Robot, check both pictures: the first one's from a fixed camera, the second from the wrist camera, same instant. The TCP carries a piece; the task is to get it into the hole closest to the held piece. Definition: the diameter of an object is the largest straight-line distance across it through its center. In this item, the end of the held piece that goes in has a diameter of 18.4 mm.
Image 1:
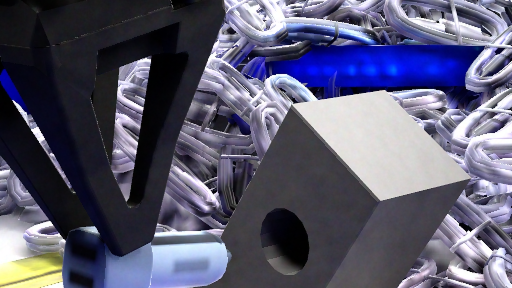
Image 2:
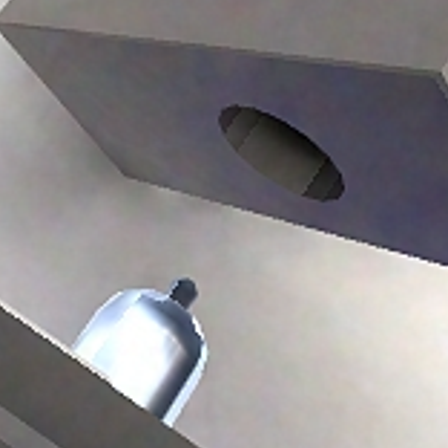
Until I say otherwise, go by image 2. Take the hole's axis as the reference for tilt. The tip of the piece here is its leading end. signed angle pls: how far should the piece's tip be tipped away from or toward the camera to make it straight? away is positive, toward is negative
-8°
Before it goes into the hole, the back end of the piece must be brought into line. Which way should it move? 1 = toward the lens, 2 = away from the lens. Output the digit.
2
